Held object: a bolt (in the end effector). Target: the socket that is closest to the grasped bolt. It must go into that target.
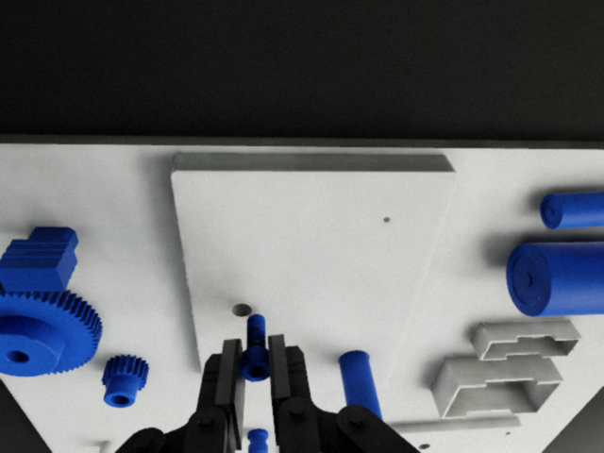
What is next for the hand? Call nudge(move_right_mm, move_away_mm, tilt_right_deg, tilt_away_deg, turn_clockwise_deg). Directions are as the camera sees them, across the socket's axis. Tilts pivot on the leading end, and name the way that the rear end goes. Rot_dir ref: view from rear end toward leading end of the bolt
nudge(-6.5, -1.8, 0, 5, 0)
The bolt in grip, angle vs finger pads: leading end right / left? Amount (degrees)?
0°
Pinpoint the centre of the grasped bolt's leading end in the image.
(256, 320)
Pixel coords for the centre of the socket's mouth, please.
(241, 310)
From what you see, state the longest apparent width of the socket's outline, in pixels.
20 px
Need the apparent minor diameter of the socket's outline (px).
13 px
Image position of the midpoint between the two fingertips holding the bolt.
(256, 365)
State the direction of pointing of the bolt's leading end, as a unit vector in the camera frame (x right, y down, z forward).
[-0.10, -0.56, 0.82]
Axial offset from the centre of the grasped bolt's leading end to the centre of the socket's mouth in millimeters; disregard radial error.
4.3 mm
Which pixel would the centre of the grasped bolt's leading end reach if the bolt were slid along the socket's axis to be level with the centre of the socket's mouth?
(255, 312)
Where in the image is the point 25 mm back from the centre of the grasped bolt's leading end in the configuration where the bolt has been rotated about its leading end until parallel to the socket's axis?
(256, 368)
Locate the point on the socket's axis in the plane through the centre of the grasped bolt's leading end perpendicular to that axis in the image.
(241, 317)
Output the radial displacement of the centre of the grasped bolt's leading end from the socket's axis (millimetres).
6.8 mm
